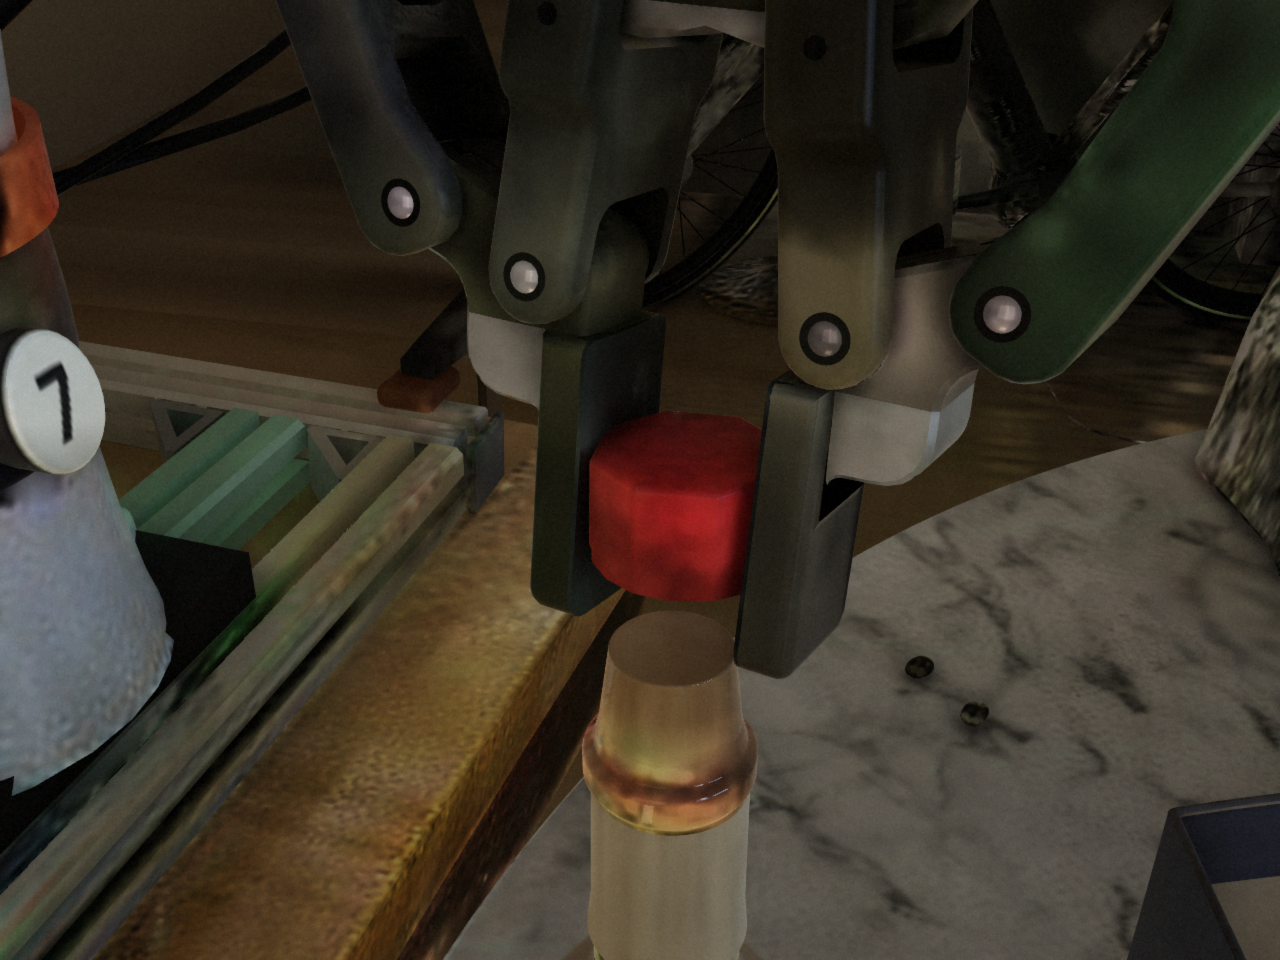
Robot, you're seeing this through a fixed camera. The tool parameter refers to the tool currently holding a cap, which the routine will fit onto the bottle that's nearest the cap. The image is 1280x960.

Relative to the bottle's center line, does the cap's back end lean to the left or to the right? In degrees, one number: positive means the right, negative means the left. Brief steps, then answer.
Bottom at (685, 552)
10 mm back along its center line: (688, 482)
If it were straight, that would be at (687, 484)
The difference has a component of 1.5 px to the right
At about 8.01 px/mm, that's 1.5 / 8.01 = 0.2 mm
Its back end leans asin(0.2 / 10) = 1° that way, so its bottom points to the left
So: +1

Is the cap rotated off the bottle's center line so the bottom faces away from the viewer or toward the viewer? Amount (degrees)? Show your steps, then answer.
Bottom at (685, 552)
10 mm back along its center line: (688, 482)
If it were straight, that would be at (687, 484)
The difference has a component of 2.4 px away from the viewer
At about 4.02 px/mm, that's 2.4 / 4.02 = 0.6 mm
Its back end leans asin(0.6 / 10) = 3° that way, so its bottom points toward the viewer
So: 3 degrees toward

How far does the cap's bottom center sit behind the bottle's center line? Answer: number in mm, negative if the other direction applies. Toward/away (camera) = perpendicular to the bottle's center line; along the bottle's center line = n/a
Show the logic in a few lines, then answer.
Bottom at (685, 552), bottle at (672, 646)
Gap along the axis ≈ 21.9 mm
Pushed straight on, it lands at (682, 687)
Its miss has a component of 40.4 px toward the viewer
Scale that way ≈ 4.42 px/mm
Offset = 40.4 / 4.42 = 9.1 mm
So: -9.1

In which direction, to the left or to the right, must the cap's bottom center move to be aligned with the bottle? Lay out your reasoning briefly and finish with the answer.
Bottom at (685, 552), bottle at (672, 646)
Gap along the axis ≈ 21.9 mm
Pushed straight on, it lands at (682, 687)
Its miss has a component of 11.6 px to the right
Scale that way ≈ 7.2 px/mm
Offset = 11.6 / 7.2 = 1.6 mm
So: left

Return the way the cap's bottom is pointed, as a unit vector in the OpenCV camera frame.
[-0.02, 0.89, 0.45]
